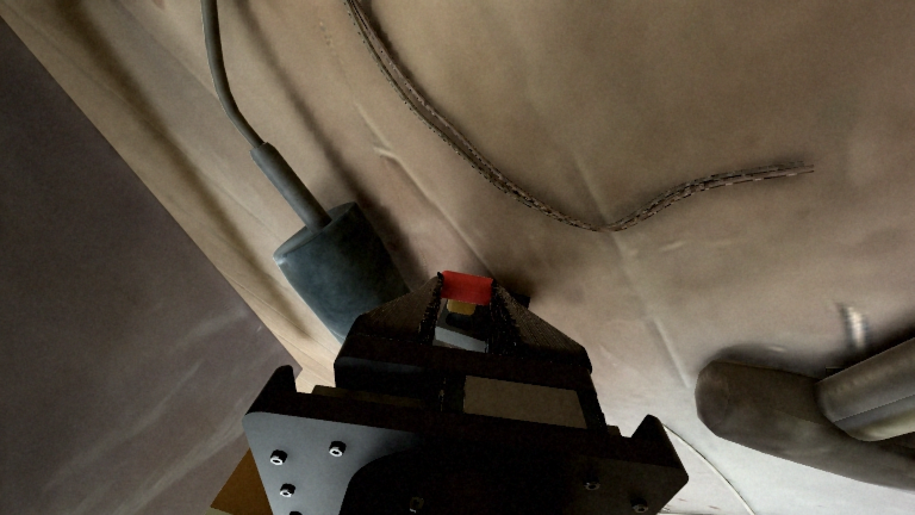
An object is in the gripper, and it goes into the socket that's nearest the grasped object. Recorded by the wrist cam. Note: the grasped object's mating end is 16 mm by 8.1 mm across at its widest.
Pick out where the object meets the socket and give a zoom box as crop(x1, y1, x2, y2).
crop(370, 220, 490, 340)
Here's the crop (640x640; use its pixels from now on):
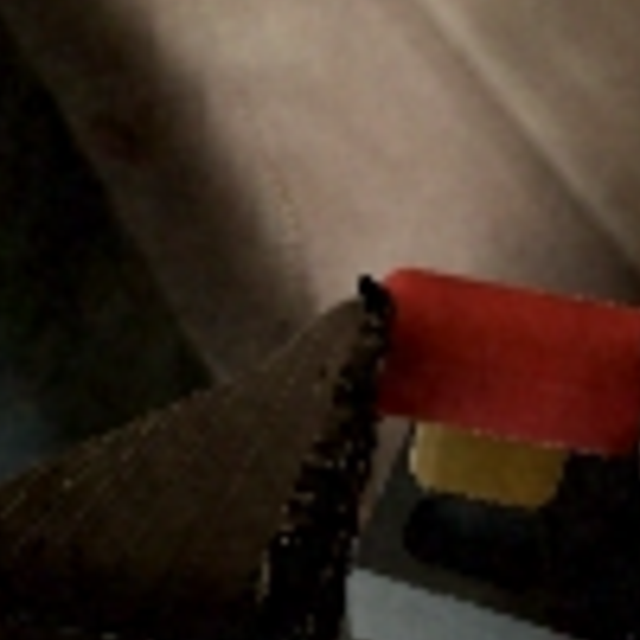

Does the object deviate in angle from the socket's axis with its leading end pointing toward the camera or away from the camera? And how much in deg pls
Away, 5.0°

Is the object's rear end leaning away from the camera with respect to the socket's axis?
No

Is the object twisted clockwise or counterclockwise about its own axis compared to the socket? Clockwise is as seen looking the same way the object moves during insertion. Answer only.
Counterclockwise

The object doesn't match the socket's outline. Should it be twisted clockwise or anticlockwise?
clockwise

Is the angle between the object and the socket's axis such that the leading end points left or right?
Left

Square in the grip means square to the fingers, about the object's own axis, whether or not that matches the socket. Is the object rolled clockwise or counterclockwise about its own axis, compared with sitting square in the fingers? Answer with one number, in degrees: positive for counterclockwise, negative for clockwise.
-2.0
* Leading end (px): x=483, y=475
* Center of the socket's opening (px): x=477, y=541
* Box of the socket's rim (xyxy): [402, 495, 552, 589]
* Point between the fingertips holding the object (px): x=510, y=364
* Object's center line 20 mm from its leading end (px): x=506, y=381
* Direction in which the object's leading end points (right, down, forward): [-0.11, 0.59, 0.80]
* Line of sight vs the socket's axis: 30.7°
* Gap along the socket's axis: 10.6 mm
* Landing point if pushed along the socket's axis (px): x=481, y=526
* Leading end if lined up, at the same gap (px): x=478, y=490
